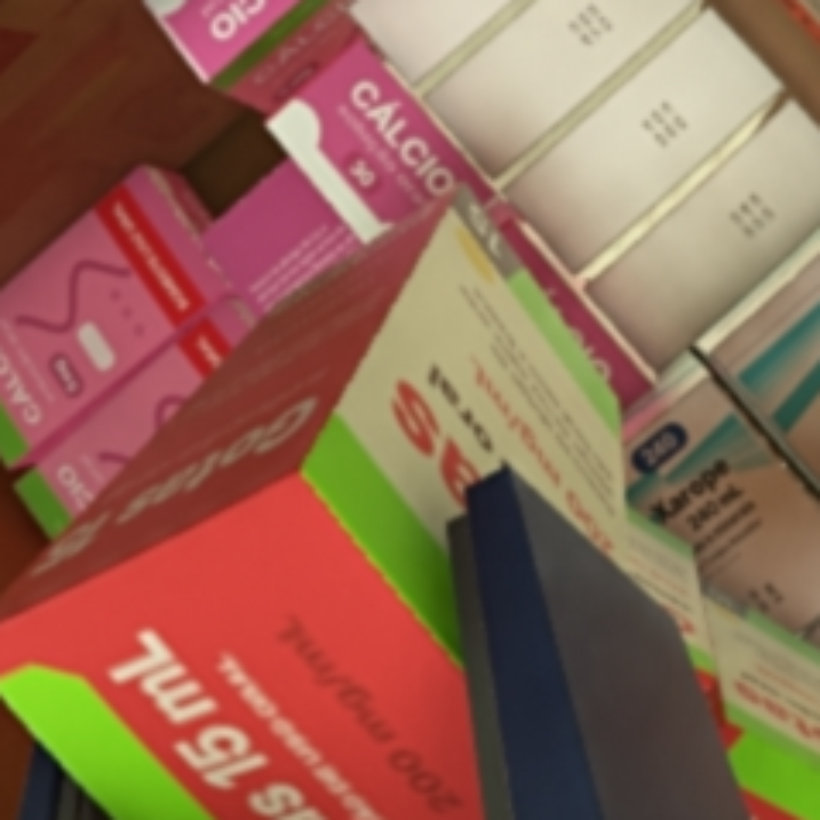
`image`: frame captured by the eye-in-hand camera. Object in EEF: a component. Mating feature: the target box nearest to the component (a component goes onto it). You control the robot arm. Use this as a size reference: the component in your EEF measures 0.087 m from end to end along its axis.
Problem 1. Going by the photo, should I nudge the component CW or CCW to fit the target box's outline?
Nudge it 7° CCW.
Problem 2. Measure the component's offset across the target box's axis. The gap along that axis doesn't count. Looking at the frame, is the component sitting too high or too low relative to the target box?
Too high
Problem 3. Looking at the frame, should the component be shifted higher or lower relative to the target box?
Lower
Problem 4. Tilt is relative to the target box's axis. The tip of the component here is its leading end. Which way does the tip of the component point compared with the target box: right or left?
Left
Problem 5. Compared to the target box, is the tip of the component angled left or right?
Left.
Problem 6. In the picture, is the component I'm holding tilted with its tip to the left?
Yes
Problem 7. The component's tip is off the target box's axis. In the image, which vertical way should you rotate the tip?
Down
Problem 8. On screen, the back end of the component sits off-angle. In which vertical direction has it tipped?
Down
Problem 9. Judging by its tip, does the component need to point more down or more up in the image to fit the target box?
down
